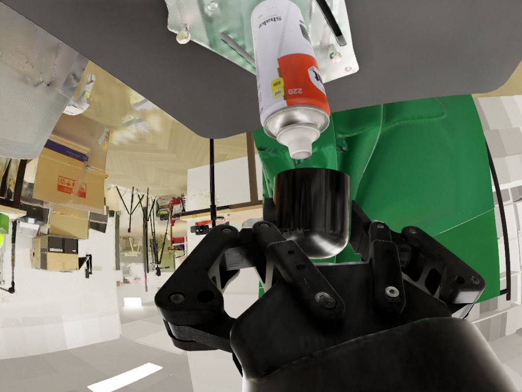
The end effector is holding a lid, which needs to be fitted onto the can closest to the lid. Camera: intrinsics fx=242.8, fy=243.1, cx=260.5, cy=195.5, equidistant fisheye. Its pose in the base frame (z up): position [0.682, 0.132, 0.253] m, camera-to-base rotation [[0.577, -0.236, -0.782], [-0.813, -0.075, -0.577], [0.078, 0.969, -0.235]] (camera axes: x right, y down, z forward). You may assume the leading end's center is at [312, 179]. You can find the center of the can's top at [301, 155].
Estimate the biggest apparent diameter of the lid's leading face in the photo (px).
77 px

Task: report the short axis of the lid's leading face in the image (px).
22 px

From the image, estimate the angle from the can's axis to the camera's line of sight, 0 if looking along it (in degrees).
68°

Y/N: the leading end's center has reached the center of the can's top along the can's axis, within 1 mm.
No

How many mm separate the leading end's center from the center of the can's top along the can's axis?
18.2 mm

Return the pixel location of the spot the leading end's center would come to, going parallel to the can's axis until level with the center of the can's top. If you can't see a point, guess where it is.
[309, 155]

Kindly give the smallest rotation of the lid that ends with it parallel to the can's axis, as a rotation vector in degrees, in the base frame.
[6, 6, 0]

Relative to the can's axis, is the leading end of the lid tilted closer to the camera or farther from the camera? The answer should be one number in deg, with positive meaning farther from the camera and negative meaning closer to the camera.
0

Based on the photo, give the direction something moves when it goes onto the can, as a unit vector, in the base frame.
[0.00, 0.00, -1.00]

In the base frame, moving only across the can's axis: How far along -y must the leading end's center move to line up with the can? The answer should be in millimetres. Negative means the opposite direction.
-4.9

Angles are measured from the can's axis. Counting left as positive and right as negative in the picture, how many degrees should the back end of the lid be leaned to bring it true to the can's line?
-8°

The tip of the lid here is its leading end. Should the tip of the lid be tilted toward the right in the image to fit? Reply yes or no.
no
